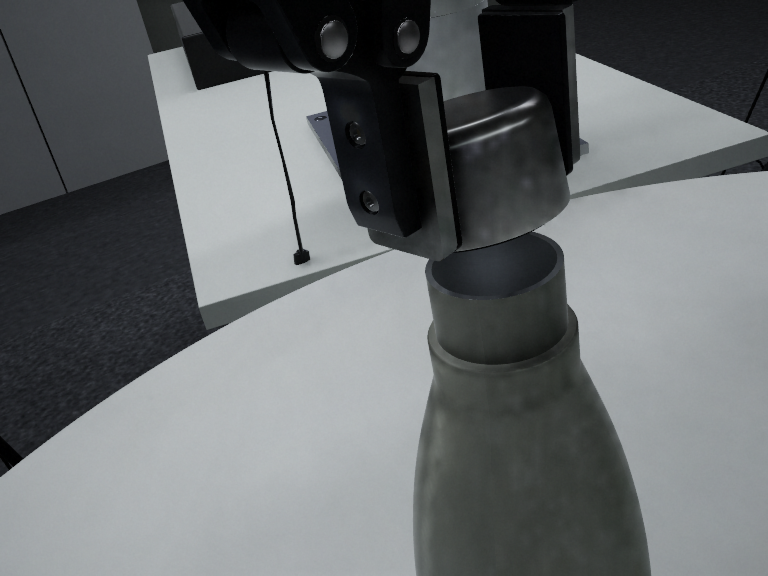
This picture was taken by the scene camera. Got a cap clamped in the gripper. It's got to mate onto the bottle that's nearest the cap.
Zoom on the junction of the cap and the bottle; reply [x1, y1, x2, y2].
[360, 30, 640, 310]
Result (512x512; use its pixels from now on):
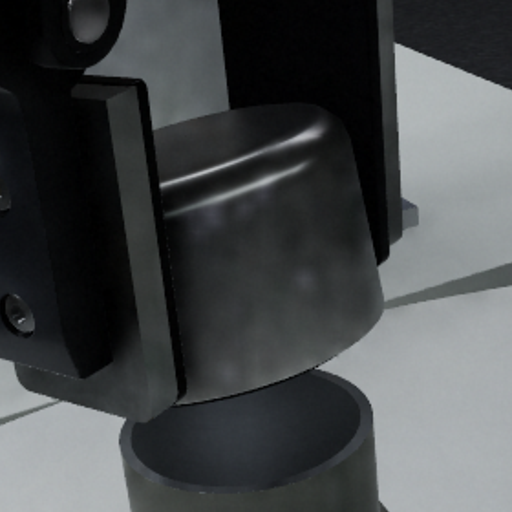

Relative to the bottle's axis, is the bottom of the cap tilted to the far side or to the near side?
near side

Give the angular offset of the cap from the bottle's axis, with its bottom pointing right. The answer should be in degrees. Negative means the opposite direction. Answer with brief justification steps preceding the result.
Bottom at (229, 349)
20 mm back along its center line: (189, 197)
If it were straight, that would be at (210, 199)
The difference has a component of 20.8 px left
At about 8.46 px/mm, that's 20.8 / 8.46 = 2.5 mm
Its tail end leans asin(2.5 / 20) = 7° that way, so its bottom points right
Answer: 7

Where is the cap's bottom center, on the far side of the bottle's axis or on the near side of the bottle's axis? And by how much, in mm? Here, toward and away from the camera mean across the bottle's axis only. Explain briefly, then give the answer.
Bottom at (229, 349), bottle at (243, 423)
Gap along the axis ≈ 9.2 mm
Pushed straight on, it lands at (237, 413)
Its miss has a component of 10.9 px to the far side
Scale that way ≈ 3.87 px/mm
Offset = 10.9 / 3.87 = 2.8 mm
Answer: far side, 2.8 mm
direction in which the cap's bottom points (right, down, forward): [0.29, 0.89, 0.36]
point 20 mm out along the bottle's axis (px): (226, 279)
